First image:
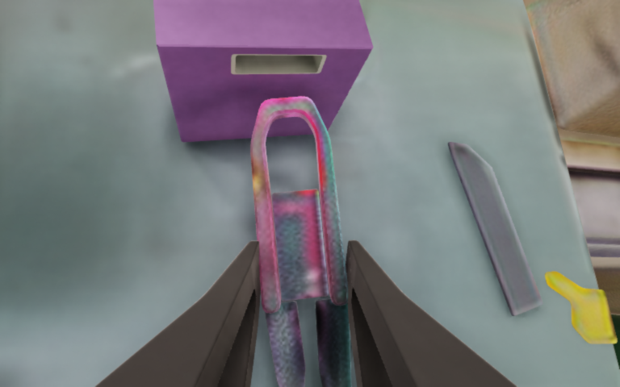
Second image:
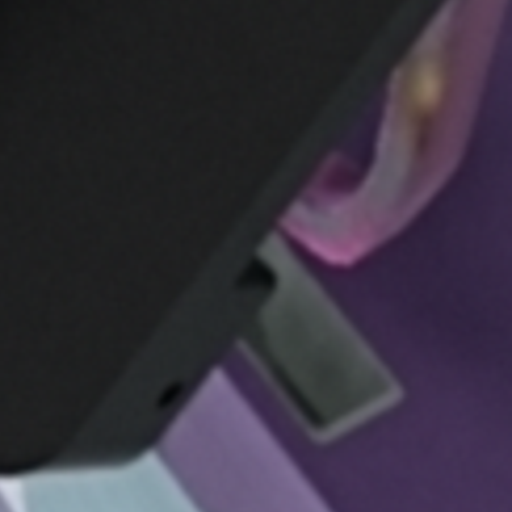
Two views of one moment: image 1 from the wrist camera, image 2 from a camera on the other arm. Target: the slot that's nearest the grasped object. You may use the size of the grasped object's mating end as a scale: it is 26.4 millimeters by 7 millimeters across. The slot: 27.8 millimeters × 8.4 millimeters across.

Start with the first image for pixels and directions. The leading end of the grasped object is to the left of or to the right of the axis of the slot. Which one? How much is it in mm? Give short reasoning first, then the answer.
Leading end at (286, 100), slot at (279, 64)
Gap along the axis ≈ 9.8 mm
Pushed straight in, it lands at (281, 75)
Its miss has a component of 0.1 px right
Scale that way ≈ 3.02 px/mm
Offset = 0.1 / 3.02 = 0.0 mm
Answer: 0.0 mm

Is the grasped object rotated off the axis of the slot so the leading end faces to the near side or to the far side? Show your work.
If it were straight, the grasped object would be seen about 57° from end-on
It's seen about 73° from end-on
Its back end leans 73 - 57 = 16° to the far side, so its leading end points to the near side
Answer: Near side

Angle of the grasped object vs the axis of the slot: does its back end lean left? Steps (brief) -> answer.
Leading end at (286, 100)
50 mm back along its center line: (301, 251)
If it were straight, that would be at (316, 249)
The difference has a component of 16.3 px left
At about 3.27 px/mm, that's 16.3 / 3.27 = 5.0 mm
Its back end leans asin(5.0 / 50) = 6° that way, so its leading end points right
Answer: Yes

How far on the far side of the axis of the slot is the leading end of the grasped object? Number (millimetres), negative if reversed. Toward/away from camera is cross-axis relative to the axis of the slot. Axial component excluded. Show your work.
The first image: leading end at (286, 100), slot at (279, 64)
The second image: leading end at (304, 206), slot at (274, 309)
Let g be the gap along the axis, d the offset away from the first image's camera, and s the offset to the right in the first image
s ≈ 0.0 mm
In the first image it looks 11.2 mm out along the axis: 0.78 g + 0.63 d = 11.2
In the second image it looks 4.4 mm across the axis (right is positive): 0.78 d - 0.62 s = 4.4
Solving: g = 9.8 mm, d = 5.6 mm
Answer: +5.6

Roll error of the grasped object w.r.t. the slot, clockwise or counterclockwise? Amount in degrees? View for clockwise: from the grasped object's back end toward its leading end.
13° counterclockwise
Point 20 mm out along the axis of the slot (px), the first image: (289, 118)
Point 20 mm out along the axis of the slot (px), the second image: (249, 179)
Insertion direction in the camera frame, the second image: [0.26, 0.49, 0.83]
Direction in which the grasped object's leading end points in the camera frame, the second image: [-0.01, 0.60, 0.80]
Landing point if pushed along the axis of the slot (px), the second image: (316, 269)
